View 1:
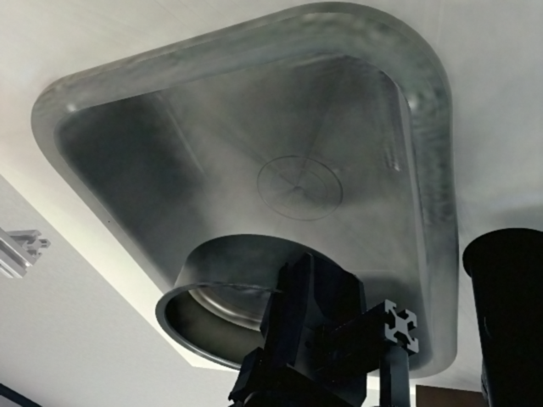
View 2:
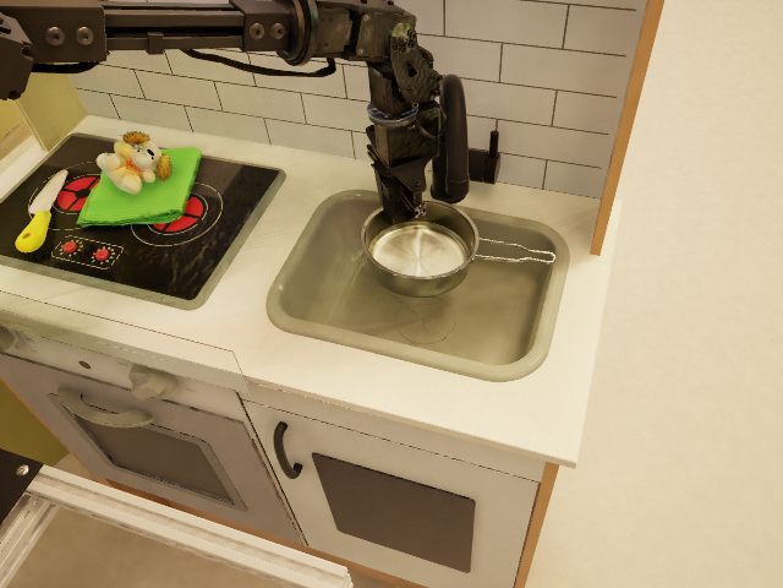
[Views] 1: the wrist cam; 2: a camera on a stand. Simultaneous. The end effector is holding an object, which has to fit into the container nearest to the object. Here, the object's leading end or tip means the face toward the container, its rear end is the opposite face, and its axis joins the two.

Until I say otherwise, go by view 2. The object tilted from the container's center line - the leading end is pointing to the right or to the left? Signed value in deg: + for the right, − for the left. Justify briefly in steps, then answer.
Leading end at (418, 261)
20 mm back along its center line: (419, 244)
If it were straight, that would be at (417, 244)
The difference has a component of 1.7 px to the right
At about 1.18 px/mm, that's 1.7 / 1.18 = 1.4 mm
Its rear end leans asin(1.4 / 20) = 4° that way, so its leading end points to the left
Answer: -4

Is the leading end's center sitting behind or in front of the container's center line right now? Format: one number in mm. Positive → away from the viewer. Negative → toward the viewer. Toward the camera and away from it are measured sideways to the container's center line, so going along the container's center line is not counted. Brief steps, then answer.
View 2: leading end at (418, 261), container at (419, 269)
View 1: leading end at (269, 285), container at (270, 272)
Let g be the gap along the axis, d the offset away from view 2's camera, and s the offset to the right in view 2
s ≈ -0.5 mm
In view 2 it looks 7.5 mm out along the axis: 0.67 g + 0.74 d = 7.5
In view 1 it looks 6.3 mm out along the axis: 0.84 g - 0.41 d + 0.36 s = 6.3
Solving: g = 8.8 mm, d = 2.2 mm
Answer: 2.2

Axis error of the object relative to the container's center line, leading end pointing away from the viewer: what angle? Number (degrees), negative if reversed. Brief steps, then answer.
If it were straight, the object would be seen about 43° from end-on
It's seen about 45° from end-on
Its rear end leans 45 - 43 = 2° away from the viewer, so its leading end points toward the viewer
Answer: -2

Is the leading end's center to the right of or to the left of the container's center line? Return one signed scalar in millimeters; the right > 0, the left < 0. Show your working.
Leading end at (418, 261), container at (419, 269)
Gap along the axis ≈ 8.8 mm
Pushed straight in, it lands at (418, 267)
Its miss has a component of 0.5 px to the left
Scale that way ≈ 1.14 px/mm
Offset = 0.5 / 1.14 = 0.4 mm
Answer: -0.4
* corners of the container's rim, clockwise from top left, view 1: (22, 118), (411, 24), (443, 380), (223, 356)
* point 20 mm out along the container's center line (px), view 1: (261, 304)
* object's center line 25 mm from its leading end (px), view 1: (259, 330)
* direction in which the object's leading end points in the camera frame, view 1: [0.18, -0.73, 0.66]
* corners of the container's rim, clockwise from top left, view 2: (336, 189), (564, 230), (529, 374), (264, 312)
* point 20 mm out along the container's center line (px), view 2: (418, 253)
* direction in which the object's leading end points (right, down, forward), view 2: [-0.01, 0.67, 0.74]
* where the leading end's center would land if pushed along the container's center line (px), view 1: (273, 271)

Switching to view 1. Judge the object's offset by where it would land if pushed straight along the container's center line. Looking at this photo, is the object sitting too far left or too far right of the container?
It's sitting too far right.

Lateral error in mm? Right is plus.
1.1 mm

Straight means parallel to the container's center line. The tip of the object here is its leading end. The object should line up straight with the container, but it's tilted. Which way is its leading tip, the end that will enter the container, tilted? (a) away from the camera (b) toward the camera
b
